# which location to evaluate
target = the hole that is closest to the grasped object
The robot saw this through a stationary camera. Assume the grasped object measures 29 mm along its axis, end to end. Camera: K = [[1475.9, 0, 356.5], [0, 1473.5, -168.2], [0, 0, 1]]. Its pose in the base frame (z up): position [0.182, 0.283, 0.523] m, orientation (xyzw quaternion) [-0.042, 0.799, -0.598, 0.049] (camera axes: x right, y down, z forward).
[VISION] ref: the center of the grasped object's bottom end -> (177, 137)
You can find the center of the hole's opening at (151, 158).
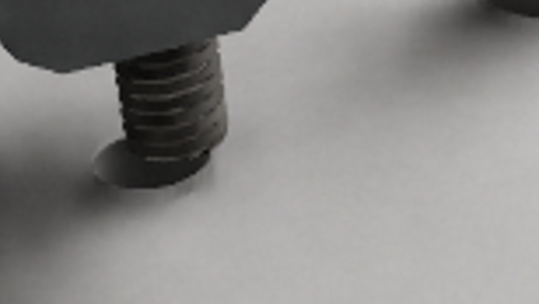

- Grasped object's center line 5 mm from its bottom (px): (169, 79)
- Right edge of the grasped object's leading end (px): (230, 129)
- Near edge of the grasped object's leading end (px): (180, 164)
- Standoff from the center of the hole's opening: 1.9 mm
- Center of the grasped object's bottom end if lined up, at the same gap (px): (149, 135)
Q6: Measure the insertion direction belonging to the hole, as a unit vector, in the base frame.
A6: [0.00, 0.00, -1.00]
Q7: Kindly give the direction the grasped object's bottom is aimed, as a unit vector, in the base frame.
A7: [-0.05, -0.04, -1.00]
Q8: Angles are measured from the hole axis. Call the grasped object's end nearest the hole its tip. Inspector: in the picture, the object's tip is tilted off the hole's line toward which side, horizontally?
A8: Right
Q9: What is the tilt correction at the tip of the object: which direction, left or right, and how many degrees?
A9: Left, 3°
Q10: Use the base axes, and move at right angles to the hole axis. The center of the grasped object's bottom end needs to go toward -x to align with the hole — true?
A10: No
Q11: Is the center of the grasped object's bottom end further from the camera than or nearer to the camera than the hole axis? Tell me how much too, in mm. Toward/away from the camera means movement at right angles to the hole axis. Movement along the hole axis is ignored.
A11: Nearer, 0.8 mm
